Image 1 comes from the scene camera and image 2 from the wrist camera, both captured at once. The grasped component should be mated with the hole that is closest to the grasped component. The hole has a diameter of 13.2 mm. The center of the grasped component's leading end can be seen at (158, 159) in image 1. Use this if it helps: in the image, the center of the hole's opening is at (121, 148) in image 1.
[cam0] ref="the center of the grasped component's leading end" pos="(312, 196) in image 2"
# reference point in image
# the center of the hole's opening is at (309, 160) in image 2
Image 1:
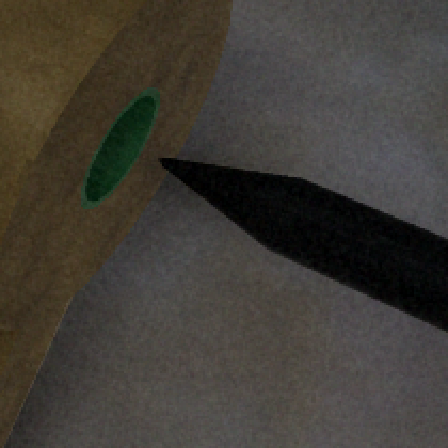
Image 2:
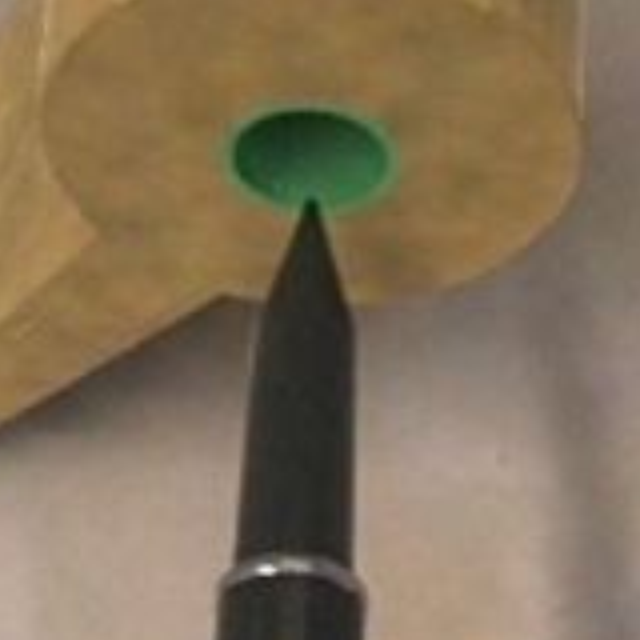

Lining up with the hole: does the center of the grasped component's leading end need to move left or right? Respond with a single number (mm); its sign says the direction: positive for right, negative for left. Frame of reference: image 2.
-0.4
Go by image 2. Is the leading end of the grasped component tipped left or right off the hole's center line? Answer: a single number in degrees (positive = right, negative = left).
0
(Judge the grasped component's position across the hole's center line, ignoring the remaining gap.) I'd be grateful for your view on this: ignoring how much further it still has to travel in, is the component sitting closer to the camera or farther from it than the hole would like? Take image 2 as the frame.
closer
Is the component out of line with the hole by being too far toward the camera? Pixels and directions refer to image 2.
Yes
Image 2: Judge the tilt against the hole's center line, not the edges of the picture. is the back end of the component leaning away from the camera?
no
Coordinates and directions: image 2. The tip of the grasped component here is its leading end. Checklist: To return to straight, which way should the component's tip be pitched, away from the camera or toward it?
The tip should be pitched 12° toward the camera.
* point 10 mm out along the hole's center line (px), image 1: (198, 193)
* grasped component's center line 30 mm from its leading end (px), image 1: (404, 266)
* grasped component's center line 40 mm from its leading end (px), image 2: (291, 596)
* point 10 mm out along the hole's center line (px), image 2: (304, 263)
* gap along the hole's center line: 4.6 mm
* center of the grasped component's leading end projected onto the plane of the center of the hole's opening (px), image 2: (314, 149)
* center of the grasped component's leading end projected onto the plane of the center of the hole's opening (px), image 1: (123, 138)
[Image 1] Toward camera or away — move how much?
1.2 mm away from the camera.
